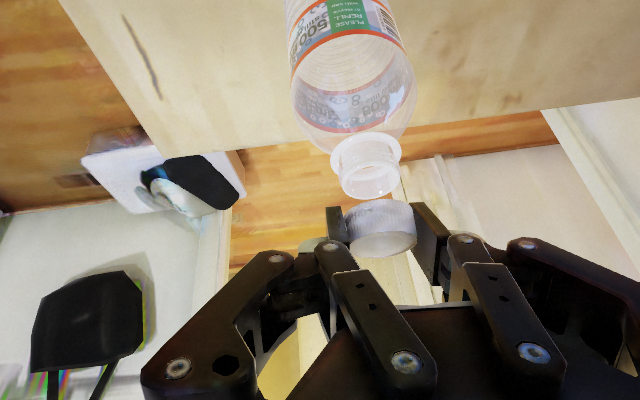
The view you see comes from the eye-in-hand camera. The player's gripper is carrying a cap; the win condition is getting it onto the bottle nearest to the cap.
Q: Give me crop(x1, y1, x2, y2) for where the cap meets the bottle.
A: crop(280, 130, 440, 290)
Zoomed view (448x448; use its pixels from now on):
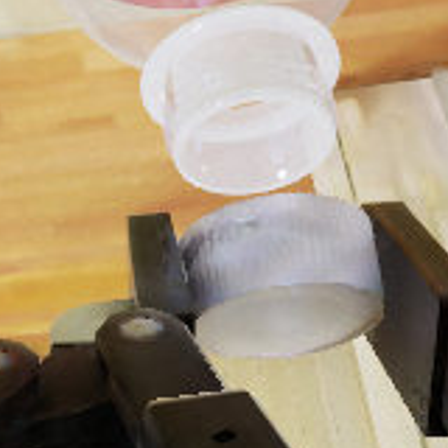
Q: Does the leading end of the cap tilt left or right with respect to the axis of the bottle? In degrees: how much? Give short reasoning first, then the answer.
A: Leading end at (272, 239)
10 mm back along its center line: (282, 297)
If it were straight, that would be at (283, 294)
The difference has a component of 2.3 px left
At about 6.63 px/mm, that's 2.3 / 6.63 = 0.3 mm
Its back end leans asin(0.3 / 10) = 2° that way, so its leading end points right
=> right, 2 degrees
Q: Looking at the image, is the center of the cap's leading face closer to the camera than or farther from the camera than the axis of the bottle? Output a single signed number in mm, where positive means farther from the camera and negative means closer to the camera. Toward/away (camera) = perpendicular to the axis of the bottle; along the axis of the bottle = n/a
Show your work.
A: Leading end at (272, 239), bottle at (254, 148)
Gap along the axis ≈ 9.3 mm
Pushed straight on, it lands at (262, 191)
Its miss has a component of 43.8 px farther from the camera
Scale that way ≈ 3.65 px/mm
Offset = 43.8 / 3.65 = 12.0 mm
=> 12.0
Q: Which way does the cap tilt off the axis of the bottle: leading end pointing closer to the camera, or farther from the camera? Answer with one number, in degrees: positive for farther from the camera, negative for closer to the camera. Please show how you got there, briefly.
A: If it were straight, the cap would be seen about 59° from end-on
It's seen about 64° from end-on
Its back end leans 64 - 59 = 5° farther from the camera, so its leading end points closer to the camera
=> -5
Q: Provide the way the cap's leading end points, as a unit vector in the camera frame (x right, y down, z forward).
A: [-0.07, -0.86, 0.50]
